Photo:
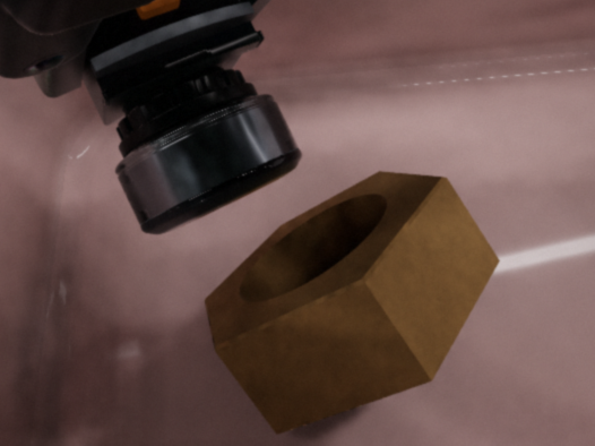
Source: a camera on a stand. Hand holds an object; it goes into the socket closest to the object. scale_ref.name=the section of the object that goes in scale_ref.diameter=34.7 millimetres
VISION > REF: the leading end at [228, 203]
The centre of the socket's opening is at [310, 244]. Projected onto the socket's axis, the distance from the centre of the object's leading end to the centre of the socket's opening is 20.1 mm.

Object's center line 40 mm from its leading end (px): [141, 23]
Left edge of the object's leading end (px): [153, 239]
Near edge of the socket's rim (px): [331, 267]
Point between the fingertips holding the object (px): [133, 24]
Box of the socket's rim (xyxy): [239, 194, 386, 302]
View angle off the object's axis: 89°
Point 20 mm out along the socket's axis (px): [260, 172]
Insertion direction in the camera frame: [0.56, 0.82, 0.12]
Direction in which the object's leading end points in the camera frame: [0.44, 0.90, -0.02]
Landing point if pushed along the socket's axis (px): [285, 283]

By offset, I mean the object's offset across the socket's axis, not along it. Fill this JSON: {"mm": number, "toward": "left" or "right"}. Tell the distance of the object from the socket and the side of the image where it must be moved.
{"mm": 9, "toward": "right"}

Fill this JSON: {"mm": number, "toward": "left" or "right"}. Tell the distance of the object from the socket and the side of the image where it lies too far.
{"mm": 9, "toward": "left"}

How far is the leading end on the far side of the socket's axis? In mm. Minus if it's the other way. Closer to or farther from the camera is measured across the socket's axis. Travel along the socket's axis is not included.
-12

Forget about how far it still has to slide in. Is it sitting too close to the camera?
Yes

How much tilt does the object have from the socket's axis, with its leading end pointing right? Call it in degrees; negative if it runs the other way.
-9

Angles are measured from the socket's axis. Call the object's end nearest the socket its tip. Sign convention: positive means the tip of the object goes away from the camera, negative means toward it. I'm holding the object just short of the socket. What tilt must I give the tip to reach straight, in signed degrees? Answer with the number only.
8

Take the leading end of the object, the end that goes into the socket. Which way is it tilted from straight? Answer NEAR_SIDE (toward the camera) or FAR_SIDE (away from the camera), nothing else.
NEAR_SIDE
